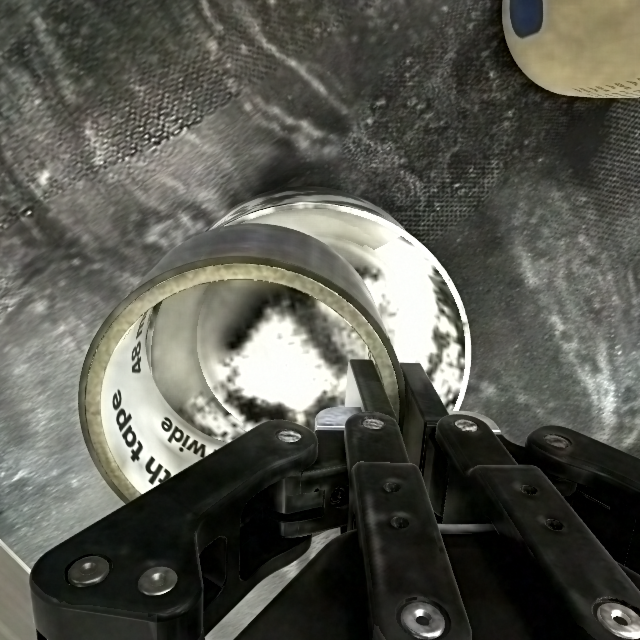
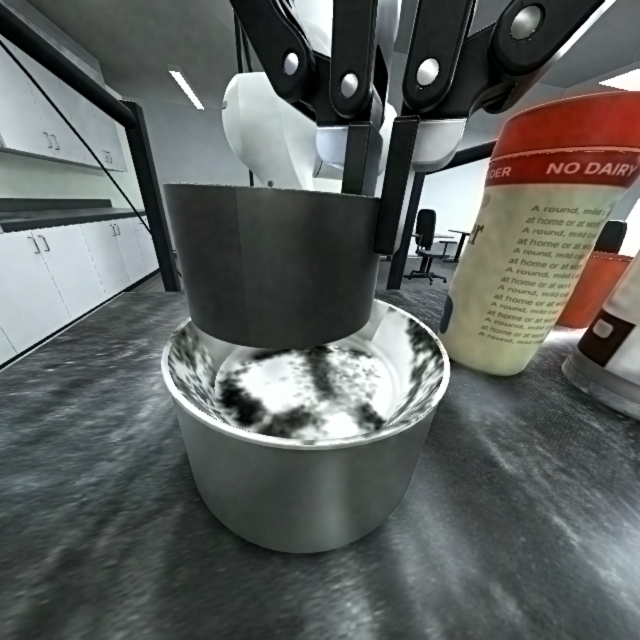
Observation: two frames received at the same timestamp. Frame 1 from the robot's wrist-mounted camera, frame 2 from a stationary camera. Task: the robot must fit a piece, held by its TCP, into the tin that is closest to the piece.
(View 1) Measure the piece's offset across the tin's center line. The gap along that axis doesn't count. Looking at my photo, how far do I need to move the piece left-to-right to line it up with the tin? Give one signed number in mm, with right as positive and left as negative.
+19.0 mm

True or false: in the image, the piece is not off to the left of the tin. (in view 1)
False

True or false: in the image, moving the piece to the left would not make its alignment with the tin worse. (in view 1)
False

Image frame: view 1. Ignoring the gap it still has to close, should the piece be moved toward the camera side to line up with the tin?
No

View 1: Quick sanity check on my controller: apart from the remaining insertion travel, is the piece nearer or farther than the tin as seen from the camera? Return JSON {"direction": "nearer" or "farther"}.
{"direction": "nearer"}
